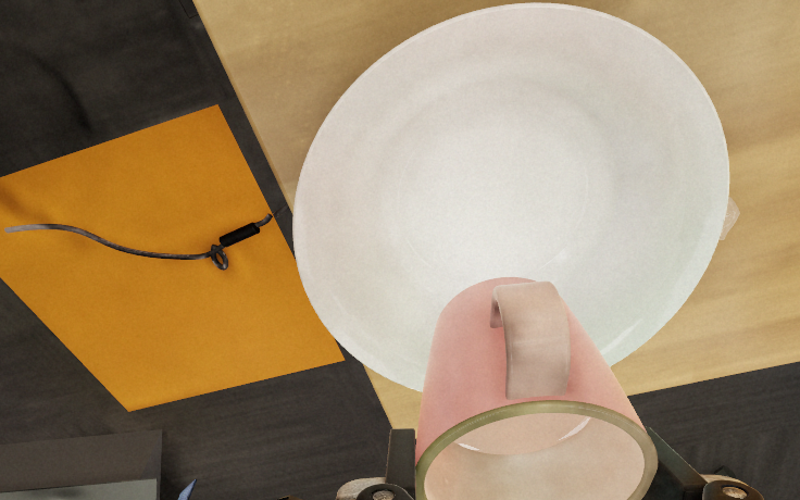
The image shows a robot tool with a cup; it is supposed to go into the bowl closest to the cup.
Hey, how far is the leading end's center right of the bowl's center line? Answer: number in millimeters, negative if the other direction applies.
-9
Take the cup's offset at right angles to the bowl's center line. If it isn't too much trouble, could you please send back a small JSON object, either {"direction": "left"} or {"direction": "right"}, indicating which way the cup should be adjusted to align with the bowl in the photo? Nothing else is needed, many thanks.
{"direction": "right"}
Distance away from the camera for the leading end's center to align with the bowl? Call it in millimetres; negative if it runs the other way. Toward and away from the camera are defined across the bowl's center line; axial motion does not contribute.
-17
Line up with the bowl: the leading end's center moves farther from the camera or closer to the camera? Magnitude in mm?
Closer, 17 mm
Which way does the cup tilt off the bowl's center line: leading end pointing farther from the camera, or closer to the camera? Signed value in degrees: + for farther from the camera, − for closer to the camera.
-1
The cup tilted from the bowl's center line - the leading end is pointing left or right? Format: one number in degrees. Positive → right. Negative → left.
1
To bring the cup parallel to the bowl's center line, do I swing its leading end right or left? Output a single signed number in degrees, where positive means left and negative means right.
1
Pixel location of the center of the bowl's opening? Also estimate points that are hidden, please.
(507, 254)
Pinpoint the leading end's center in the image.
(501, 330)
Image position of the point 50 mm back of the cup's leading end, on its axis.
(523, 438)
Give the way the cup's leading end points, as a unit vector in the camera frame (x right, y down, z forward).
[-0.02, -0.66, 0.75]
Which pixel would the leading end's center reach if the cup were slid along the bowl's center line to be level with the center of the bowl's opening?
(493, 296)
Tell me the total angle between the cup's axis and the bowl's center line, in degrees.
2°
